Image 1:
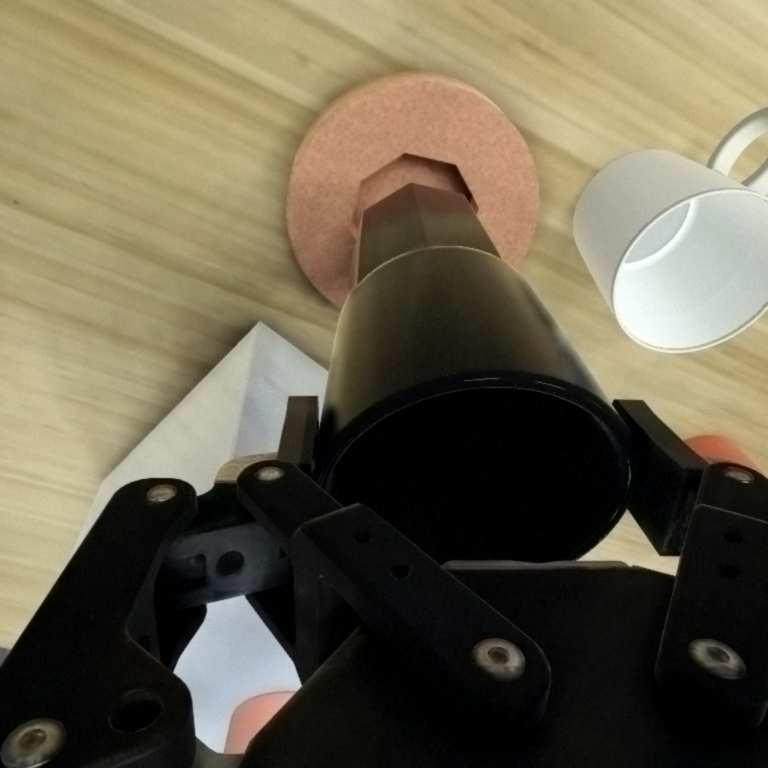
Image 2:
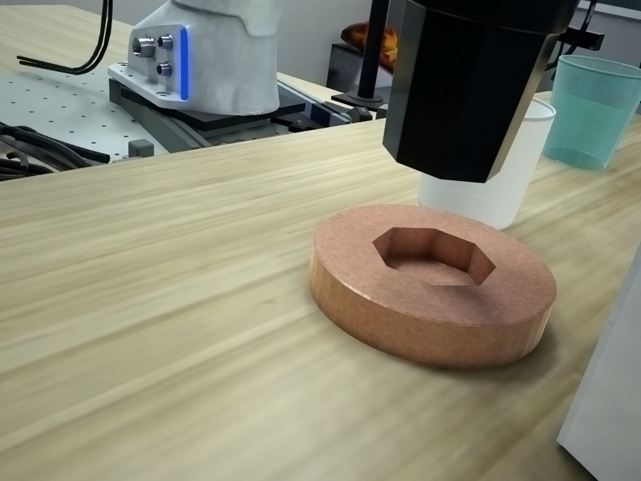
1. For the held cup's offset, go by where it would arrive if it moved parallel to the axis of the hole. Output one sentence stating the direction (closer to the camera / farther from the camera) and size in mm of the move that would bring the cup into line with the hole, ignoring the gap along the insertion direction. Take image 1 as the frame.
Move it 7.8 mm farther from the camera.

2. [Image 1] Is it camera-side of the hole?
Yes.

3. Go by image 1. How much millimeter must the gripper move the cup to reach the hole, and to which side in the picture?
1.0 mm to the right

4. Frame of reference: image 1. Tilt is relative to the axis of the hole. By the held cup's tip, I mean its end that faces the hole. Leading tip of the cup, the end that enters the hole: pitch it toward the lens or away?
Away

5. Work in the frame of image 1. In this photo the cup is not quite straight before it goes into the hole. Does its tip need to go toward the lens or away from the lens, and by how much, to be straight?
Away from the lens, 2.9°
